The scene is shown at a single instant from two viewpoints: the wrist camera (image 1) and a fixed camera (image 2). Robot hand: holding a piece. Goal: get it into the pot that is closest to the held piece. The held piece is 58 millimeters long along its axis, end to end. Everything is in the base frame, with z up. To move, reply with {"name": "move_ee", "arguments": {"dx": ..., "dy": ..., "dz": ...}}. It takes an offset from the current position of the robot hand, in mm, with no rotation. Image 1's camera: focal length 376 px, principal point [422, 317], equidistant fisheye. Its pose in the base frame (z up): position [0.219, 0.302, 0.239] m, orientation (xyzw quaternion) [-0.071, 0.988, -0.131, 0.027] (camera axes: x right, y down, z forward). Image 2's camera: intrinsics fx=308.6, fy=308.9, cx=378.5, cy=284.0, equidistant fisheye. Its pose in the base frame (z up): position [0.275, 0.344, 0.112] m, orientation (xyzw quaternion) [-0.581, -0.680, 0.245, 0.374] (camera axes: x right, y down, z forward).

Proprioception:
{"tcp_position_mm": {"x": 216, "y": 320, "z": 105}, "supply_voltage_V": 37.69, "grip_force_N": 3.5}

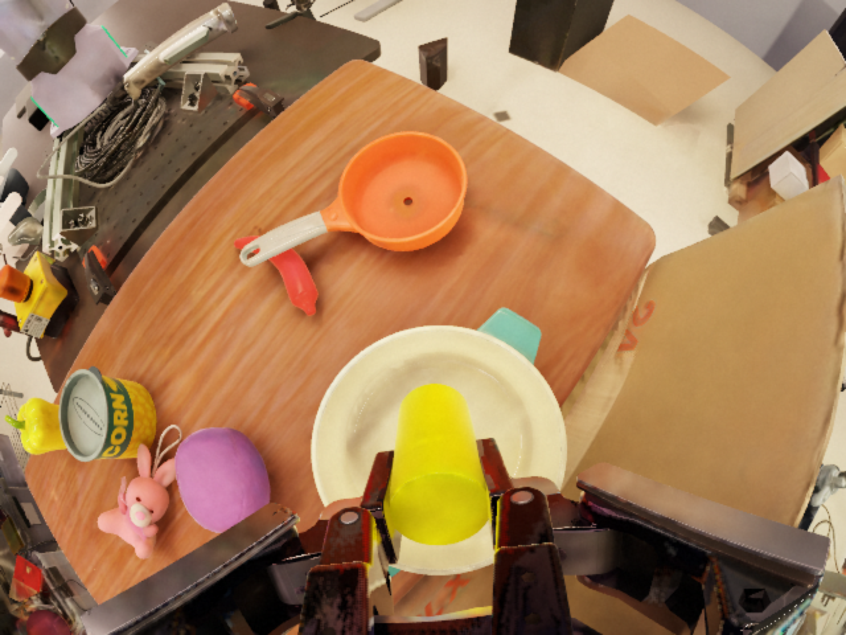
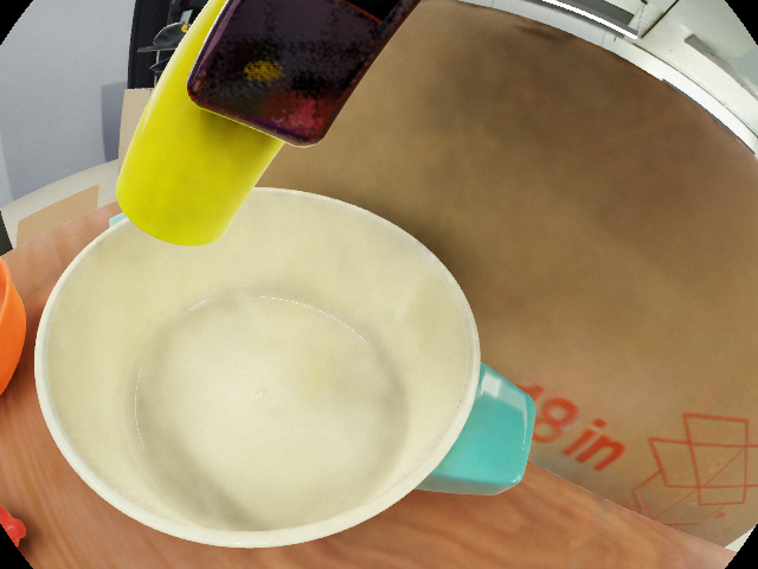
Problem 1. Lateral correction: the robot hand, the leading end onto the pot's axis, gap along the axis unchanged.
{"name": "move_ee", "arguments": {"dx": -5, "dy": 18, "dz": 0}}
